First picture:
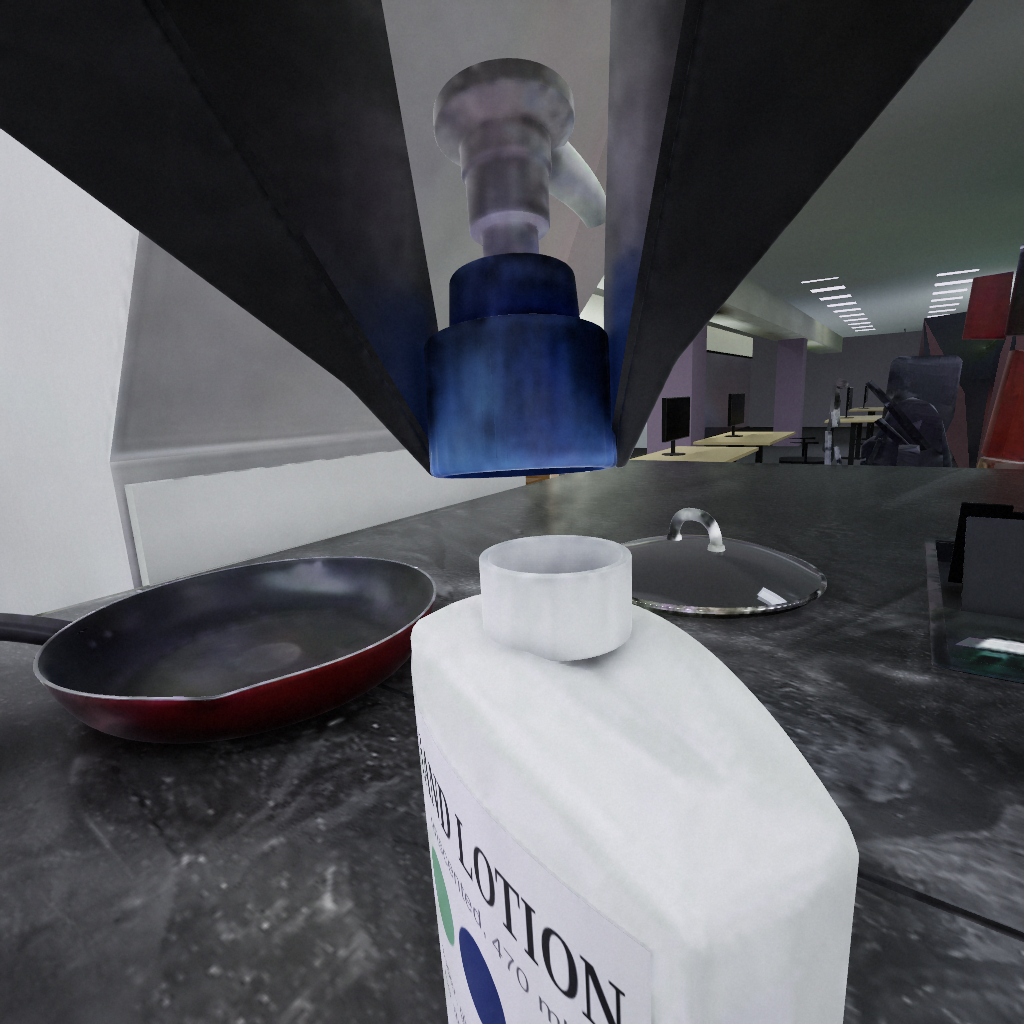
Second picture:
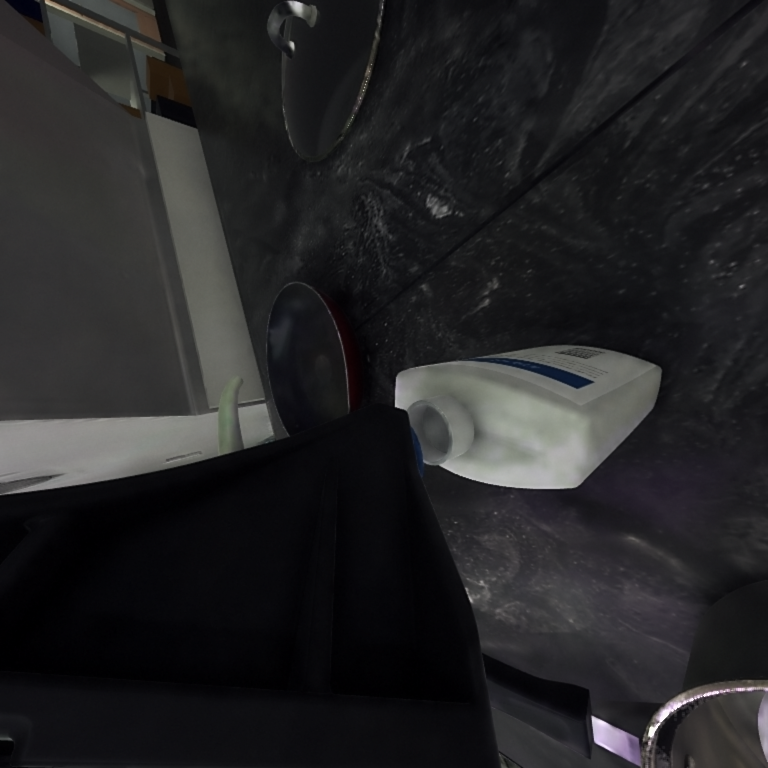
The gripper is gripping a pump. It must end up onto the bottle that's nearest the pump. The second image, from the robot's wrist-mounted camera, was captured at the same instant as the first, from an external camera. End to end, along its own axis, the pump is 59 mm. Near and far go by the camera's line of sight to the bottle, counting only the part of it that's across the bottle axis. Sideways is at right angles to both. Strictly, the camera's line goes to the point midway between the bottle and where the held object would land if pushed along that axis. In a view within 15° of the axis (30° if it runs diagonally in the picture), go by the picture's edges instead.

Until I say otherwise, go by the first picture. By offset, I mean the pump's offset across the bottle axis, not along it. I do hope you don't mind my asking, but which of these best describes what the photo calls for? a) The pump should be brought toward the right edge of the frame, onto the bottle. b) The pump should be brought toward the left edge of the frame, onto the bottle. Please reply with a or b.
a

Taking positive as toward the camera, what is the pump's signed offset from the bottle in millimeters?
+3 mm

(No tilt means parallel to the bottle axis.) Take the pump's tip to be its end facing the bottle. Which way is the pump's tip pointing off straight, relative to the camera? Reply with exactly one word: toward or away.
toward

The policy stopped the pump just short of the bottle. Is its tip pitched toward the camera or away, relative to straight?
Its tip is pitched toward the camera.

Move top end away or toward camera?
toward
